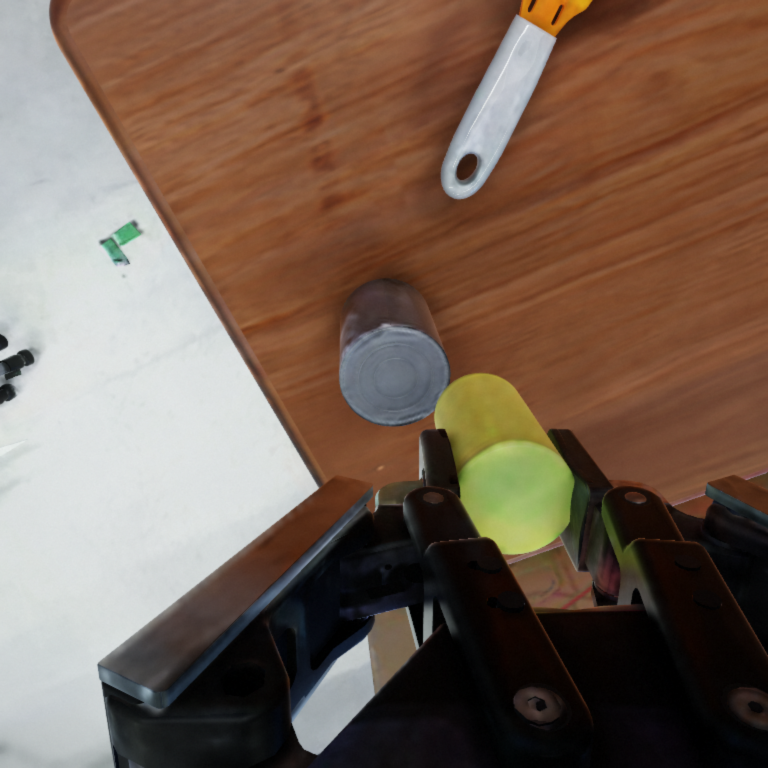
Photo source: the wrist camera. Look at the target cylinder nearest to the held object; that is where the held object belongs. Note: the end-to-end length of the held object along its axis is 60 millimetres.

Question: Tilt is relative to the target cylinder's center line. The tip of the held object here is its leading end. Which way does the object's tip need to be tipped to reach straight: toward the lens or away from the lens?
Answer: Toward the lens, by 10°.
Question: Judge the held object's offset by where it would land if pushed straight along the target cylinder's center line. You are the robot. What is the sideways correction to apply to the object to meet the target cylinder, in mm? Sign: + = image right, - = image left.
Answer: -25.0 mm
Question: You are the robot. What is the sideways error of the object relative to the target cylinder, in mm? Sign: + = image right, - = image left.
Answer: +25.0 mm
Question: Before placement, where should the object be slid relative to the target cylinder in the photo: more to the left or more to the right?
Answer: It should be slid more to the left.
